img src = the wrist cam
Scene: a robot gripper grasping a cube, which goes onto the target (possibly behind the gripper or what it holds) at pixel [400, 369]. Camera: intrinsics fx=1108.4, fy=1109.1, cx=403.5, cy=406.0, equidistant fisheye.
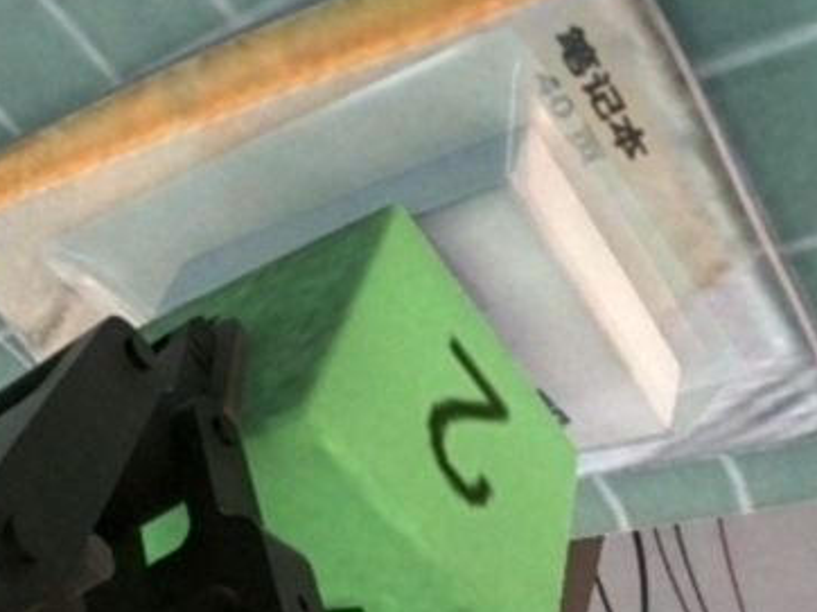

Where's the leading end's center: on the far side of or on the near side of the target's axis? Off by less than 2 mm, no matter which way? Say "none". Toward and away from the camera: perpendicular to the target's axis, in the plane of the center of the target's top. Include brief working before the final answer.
Leading end at (349, 390), target at (400, 369)
Gap along the axis ≈ 15.0 mm
Pushed straight on, it lands at (370, 338)
Its miss has a component of 17.7 px to the near side
Scale that way ≈ 2.8 px/mm
Offset = 17.7 / 2.8 = 6.3 mm
Answer: near side
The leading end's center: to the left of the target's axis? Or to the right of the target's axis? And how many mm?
8.5 mm left
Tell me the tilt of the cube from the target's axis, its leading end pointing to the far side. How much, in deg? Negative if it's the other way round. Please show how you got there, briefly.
Leading end at (349, 390)
30 mm back along its center line: (312, 484)
If it were straight, that would be at (303, 506)
The difference has a component of 19.2 px to the near side
At about 2.58 px/mm, that's 19.2 / 2.58 = 7.4 mm
Its back end leans asin(7.4 / 30) = 14° that way, so its leading end points to the far side
Answer: 14
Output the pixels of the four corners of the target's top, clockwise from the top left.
(125, 311), (513, 160), (703, 435), (327, 504)
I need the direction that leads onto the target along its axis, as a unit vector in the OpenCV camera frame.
[0.28, -0.76, 0.59]
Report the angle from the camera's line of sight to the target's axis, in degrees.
52
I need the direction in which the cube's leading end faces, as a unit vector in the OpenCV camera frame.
[0.20, -0.61, 0.77]
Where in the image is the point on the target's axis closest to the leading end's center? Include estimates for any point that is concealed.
(380, 421)
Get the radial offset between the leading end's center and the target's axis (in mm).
10.6
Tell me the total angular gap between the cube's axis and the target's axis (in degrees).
14
